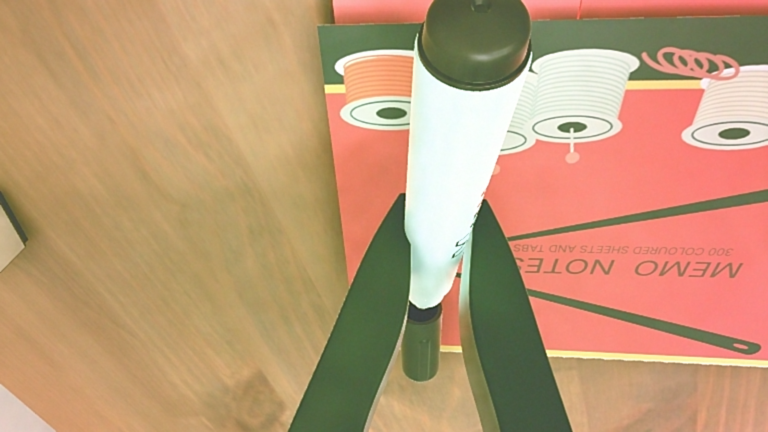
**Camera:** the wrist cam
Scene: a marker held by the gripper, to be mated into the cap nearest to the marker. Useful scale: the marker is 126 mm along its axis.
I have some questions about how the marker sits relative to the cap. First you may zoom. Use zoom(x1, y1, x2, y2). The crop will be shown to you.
zoom(380, 210, 520, 350)
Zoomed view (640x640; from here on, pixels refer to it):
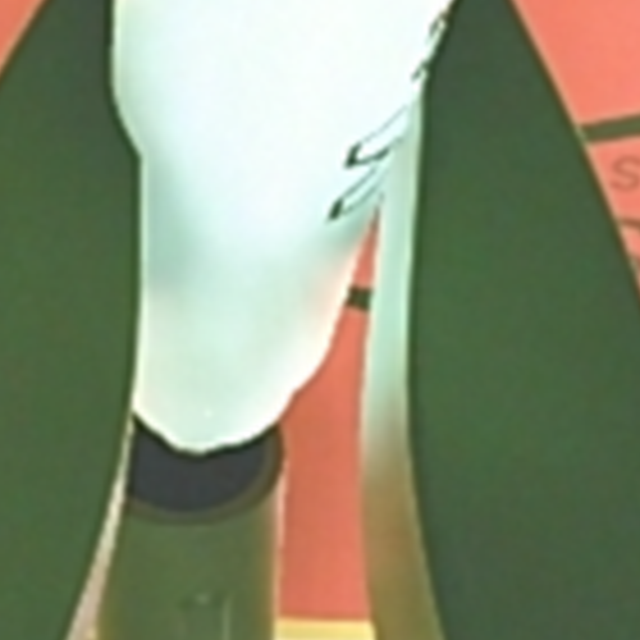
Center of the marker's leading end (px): [191, 431]
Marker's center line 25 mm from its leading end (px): [213, 323]
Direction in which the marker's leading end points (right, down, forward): [0.01, 0.43, 0.90]
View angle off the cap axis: 40.3 degrees
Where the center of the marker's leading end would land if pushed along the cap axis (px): [191, 466]

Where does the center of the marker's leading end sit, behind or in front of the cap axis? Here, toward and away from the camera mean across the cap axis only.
In front

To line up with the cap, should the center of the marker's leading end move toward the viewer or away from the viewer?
Away

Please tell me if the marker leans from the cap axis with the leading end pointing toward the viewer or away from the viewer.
Away

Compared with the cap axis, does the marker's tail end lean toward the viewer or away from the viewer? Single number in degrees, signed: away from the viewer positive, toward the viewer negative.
-24.9
